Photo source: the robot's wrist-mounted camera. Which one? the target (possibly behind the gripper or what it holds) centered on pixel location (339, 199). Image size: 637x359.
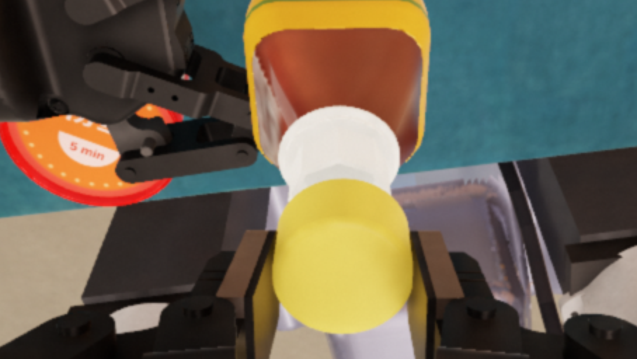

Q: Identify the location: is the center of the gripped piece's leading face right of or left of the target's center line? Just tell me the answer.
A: Right
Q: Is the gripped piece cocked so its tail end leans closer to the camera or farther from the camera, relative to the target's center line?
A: Closer
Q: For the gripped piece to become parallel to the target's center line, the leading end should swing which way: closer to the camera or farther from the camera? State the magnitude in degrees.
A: 9 degrees closer
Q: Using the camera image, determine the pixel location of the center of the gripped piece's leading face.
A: (343, 236)
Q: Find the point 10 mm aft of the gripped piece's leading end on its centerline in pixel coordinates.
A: (343, 260)
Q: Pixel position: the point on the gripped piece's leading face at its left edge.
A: (276, 236)
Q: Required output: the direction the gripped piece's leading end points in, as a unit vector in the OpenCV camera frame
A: [-0.01, -0.44, 0.90]
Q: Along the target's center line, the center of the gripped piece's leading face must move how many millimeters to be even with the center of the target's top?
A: 13.4 mm
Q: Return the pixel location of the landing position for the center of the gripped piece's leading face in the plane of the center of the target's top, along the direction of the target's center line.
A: (342, 199)
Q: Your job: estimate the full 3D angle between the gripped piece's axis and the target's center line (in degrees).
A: 9
